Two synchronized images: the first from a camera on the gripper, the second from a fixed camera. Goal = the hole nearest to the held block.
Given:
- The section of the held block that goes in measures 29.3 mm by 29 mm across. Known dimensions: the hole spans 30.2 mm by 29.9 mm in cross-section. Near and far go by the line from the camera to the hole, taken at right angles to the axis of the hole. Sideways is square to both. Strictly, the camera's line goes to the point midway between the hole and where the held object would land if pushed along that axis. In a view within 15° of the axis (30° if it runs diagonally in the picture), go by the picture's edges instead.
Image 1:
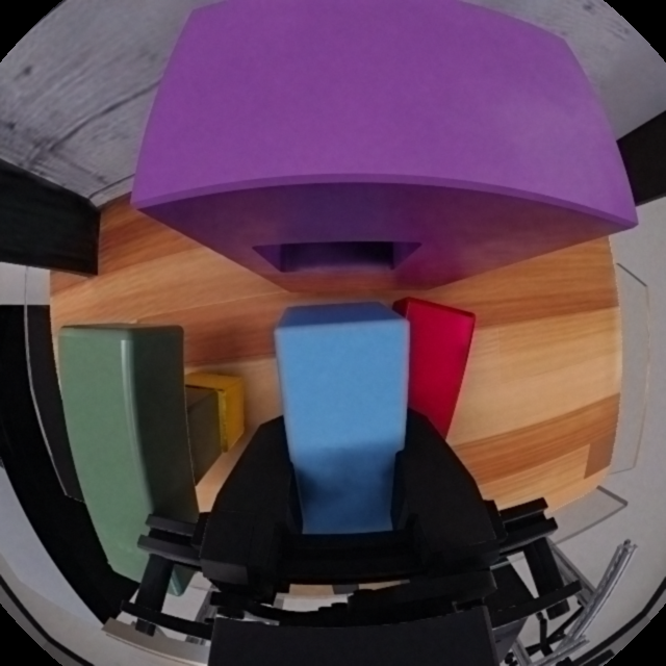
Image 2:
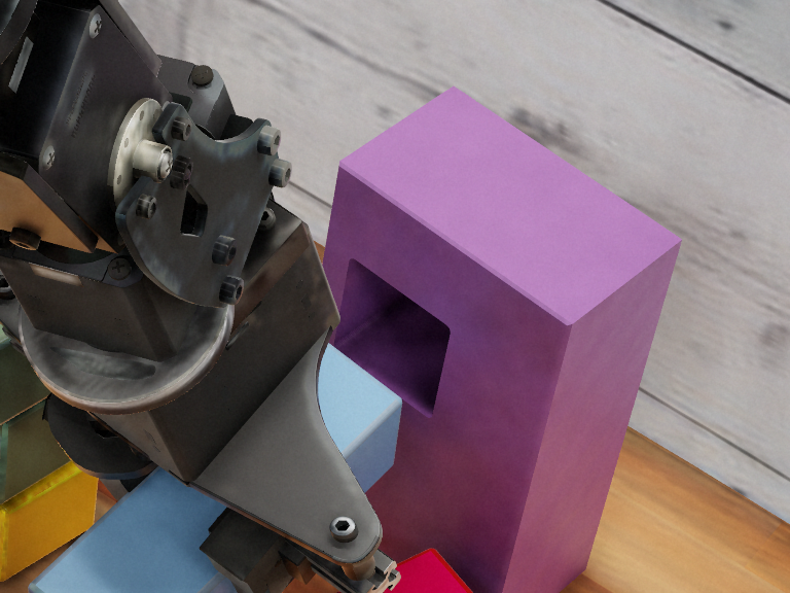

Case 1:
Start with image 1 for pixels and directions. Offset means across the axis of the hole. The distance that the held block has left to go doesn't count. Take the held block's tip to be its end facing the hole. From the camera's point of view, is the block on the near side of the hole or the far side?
The far side.

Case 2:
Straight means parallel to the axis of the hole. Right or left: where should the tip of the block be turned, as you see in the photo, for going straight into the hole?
right

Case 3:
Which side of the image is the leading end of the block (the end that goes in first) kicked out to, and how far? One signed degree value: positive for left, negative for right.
2°

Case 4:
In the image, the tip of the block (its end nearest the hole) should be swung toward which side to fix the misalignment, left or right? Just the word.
right

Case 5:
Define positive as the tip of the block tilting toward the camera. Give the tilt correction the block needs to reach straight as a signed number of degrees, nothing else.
-12

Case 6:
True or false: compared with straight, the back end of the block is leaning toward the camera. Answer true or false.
false

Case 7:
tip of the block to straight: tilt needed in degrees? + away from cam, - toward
+12°
